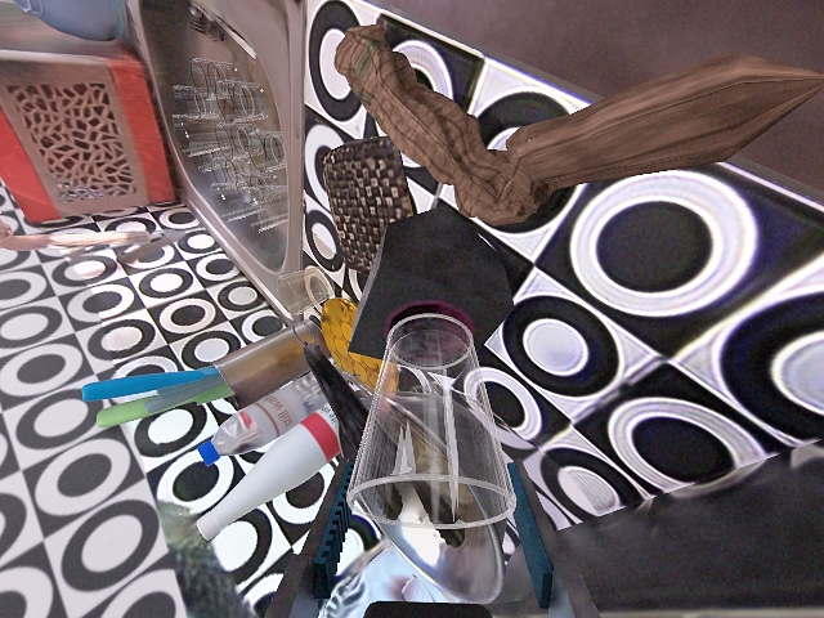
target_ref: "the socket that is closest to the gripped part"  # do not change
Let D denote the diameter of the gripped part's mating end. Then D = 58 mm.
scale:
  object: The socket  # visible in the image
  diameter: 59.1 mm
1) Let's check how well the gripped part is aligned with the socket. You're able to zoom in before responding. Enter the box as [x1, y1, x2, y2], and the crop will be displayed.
[210, 238, 590, 618]
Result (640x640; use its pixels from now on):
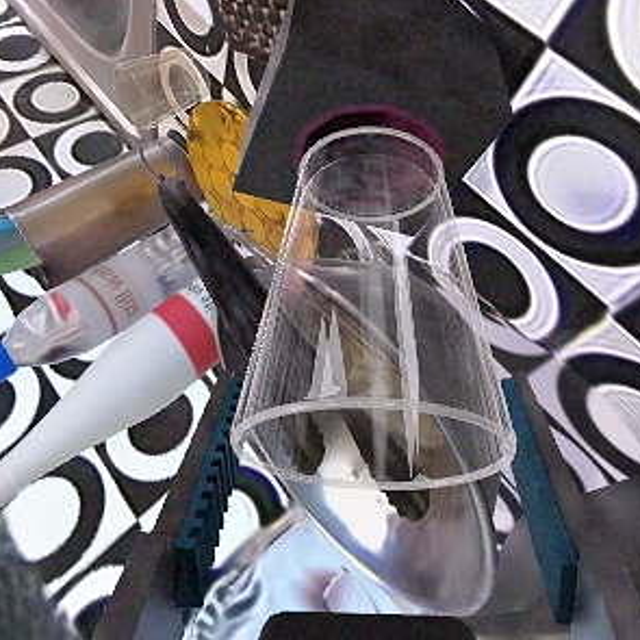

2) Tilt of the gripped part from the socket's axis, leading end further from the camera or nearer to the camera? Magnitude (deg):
0.4° nearer

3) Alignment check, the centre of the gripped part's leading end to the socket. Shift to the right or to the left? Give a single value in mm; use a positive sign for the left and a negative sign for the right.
0.6

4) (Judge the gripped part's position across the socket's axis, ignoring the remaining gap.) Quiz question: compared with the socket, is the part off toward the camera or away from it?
Toward it

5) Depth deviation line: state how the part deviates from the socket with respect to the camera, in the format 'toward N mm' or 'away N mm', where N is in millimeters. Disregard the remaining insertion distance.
toward 26.8 mm

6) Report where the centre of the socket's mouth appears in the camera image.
[369, 160]

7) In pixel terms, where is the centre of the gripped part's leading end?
[370, 176]

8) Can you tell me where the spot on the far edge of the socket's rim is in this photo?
[369, 202]

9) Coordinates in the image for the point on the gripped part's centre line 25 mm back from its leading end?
[370, 235]

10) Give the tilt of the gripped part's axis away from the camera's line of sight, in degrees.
50.2

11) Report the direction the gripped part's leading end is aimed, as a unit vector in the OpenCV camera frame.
[0.04, -0.70, 0.71]

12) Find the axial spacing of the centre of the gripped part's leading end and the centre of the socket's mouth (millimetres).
31.9

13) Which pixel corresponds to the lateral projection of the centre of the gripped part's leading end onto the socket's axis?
[368, 220]
